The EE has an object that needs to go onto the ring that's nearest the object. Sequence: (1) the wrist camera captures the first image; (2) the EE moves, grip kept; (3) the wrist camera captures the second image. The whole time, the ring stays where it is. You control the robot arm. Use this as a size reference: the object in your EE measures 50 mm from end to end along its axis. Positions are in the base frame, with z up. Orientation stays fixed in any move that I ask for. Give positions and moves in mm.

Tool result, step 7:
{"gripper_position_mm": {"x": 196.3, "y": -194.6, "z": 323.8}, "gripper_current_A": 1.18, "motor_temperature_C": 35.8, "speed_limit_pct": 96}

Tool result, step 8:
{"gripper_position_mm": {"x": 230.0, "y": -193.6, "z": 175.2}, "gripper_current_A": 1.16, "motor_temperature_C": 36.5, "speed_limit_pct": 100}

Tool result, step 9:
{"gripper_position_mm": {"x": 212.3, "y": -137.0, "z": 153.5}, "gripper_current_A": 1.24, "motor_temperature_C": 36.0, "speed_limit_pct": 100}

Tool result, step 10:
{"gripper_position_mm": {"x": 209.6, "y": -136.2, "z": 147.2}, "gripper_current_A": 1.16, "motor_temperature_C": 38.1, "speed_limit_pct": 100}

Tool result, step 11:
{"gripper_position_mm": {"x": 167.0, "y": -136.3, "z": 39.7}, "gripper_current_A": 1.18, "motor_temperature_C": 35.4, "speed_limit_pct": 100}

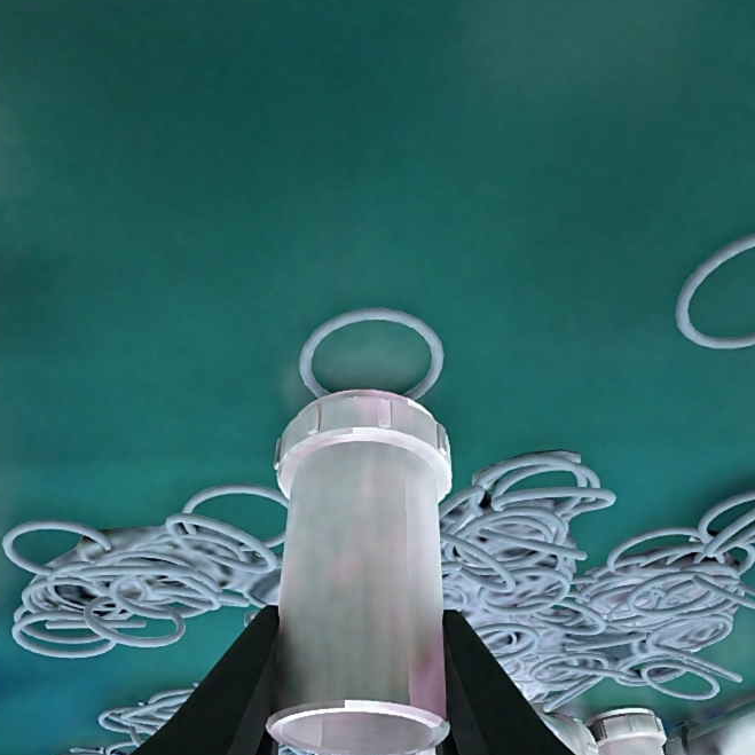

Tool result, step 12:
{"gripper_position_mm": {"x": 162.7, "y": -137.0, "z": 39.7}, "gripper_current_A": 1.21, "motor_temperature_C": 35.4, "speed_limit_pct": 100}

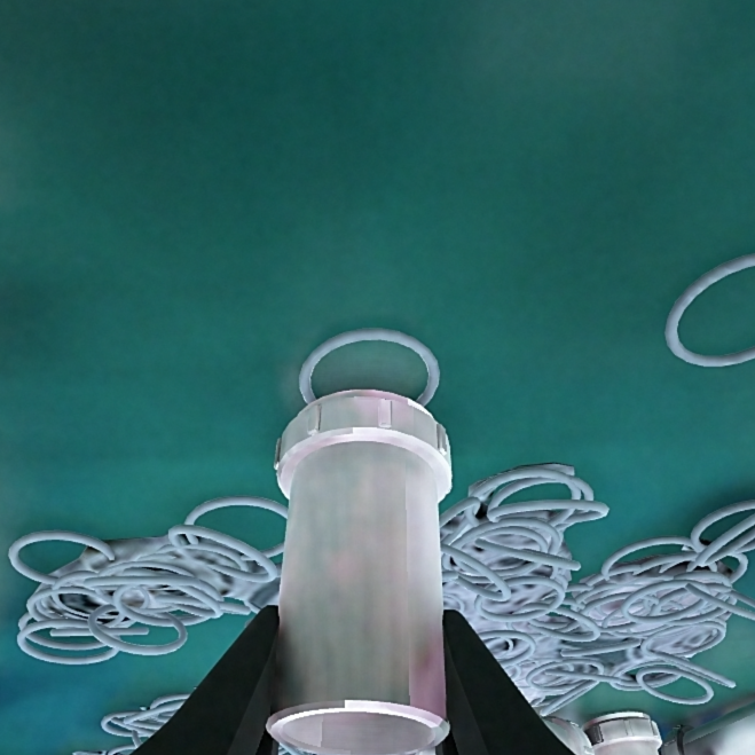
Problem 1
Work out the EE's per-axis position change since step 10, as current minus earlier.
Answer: {"x": -46.9, "y": -0.8, "z": -107.5}
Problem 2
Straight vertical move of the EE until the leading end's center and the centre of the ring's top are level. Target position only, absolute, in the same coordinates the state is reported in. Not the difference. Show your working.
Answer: Now at {"x": 162.7, "y": -137.0, "z": 39.7}
Move by {"x": 0.0, "y": 0.0, "z": -2.8}
x: 162.7 + 0.0 = 162.7
y: -137.0 + 0.0 = -137.0
z: 39.7 - 2.8 = 36.9
So: {"x": 162.7, "y": -137.0, "z": 36.9}
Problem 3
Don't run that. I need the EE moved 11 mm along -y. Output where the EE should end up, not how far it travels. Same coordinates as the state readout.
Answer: {"x": 162.7, "y": -148.0, "z": 39.7}
